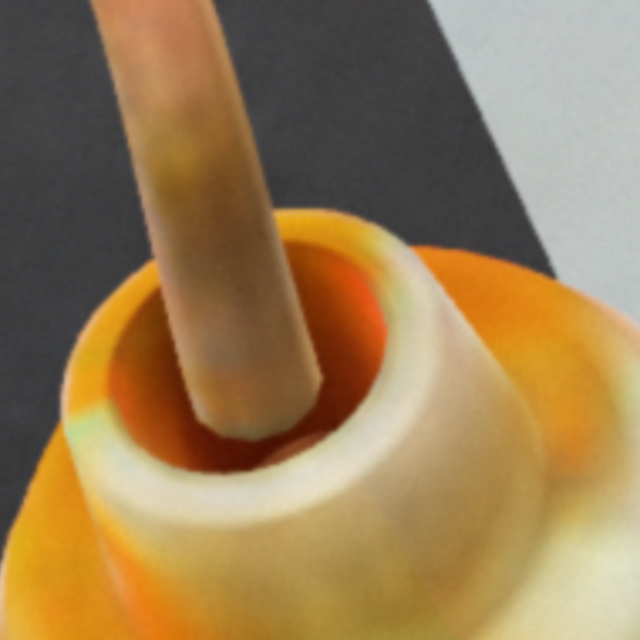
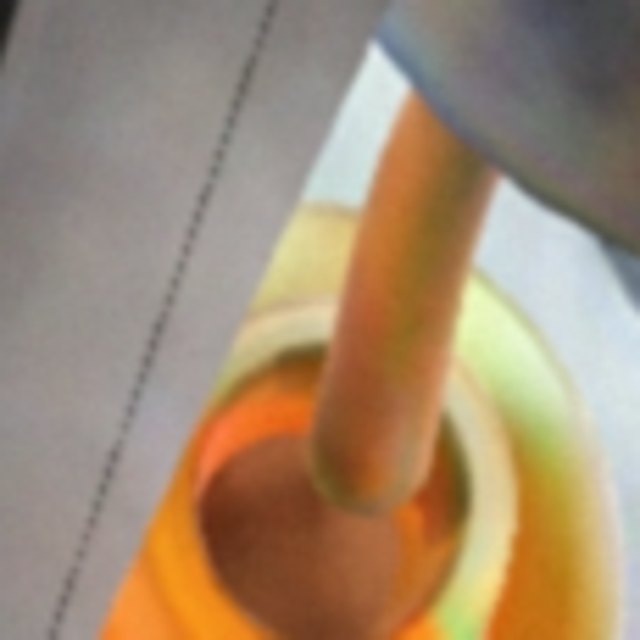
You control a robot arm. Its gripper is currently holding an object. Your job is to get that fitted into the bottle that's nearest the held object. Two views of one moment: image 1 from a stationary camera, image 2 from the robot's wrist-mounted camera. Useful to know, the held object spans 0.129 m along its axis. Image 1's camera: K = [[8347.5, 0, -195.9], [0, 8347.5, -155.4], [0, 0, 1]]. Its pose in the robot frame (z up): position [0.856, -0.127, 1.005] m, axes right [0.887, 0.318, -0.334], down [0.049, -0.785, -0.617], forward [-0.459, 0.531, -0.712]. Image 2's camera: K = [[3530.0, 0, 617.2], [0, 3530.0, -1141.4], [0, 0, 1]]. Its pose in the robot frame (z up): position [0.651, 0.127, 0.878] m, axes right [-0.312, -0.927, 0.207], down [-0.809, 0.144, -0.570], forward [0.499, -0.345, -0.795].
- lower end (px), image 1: (259, 394)
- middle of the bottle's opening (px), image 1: (248, 359)
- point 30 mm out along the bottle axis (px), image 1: (67, 9)
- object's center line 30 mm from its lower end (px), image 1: (112, 65)
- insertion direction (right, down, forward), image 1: [0.33, 0.62, 0.71]
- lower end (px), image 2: (364, 454)
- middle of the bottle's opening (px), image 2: (332, 494)
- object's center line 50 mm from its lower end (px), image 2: (551, 118)
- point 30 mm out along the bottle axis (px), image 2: (423, 365)
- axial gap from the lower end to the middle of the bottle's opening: 0.2 mm
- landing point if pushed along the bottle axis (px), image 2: (364, 455)
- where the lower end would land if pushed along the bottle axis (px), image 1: (260, 396)
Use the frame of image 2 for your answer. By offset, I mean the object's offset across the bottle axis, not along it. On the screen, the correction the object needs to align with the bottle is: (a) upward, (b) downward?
(b) downward
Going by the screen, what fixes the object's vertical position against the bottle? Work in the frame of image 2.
Bring it lower
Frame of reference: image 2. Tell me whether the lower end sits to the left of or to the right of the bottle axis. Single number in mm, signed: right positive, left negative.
1.7
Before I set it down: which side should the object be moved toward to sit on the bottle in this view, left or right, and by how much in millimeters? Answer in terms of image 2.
Left, 1.7 millimeters
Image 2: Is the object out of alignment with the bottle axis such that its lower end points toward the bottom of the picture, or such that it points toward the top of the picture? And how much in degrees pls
down, 4 degrees
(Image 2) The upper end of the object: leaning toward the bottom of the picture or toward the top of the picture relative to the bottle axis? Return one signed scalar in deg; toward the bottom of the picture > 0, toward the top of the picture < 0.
-4
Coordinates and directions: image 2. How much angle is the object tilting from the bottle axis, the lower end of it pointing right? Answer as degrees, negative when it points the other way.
-1
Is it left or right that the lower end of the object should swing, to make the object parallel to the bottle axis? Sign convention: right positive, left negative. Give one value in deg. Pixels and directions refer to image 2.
1
